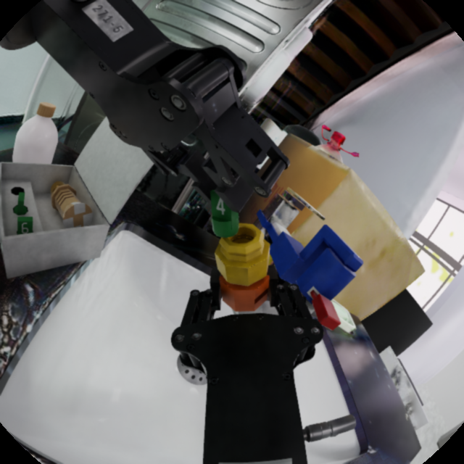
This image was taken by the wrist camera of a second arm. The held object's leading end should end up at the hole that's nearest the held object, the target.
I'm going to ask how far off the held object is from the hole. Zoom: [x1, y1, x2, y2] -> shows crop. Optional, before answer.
[180, 170, 280, 270]
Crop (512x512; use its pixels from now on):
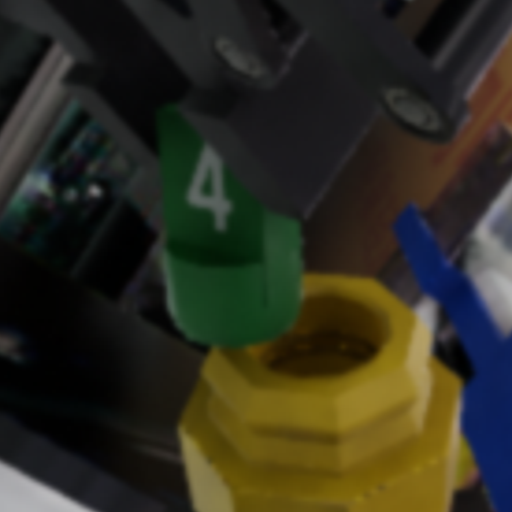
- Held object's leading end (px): (237,322)
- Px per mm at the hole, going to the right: 7.9
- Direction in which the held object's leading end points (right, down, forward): [0.04, 0.90, 0.44]
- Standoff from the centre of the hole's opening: 3.8 mm
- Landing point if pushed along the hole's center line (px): (240,346)
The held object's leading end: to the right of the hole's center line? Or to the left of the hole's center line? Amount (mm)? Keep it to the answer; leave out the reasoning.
Left, 9.8 mm
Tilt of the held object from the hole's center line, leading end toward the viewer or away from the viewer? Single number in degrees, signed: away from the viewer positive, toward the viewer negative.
-11
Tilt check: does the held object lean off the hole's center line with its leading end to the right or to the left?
Left
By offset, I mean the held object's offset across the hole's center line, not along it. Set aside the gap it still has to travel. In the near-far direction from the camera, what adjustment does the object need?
Move it farther from the camera.
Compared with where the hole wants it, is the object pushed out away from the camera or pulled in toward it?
Pulled in
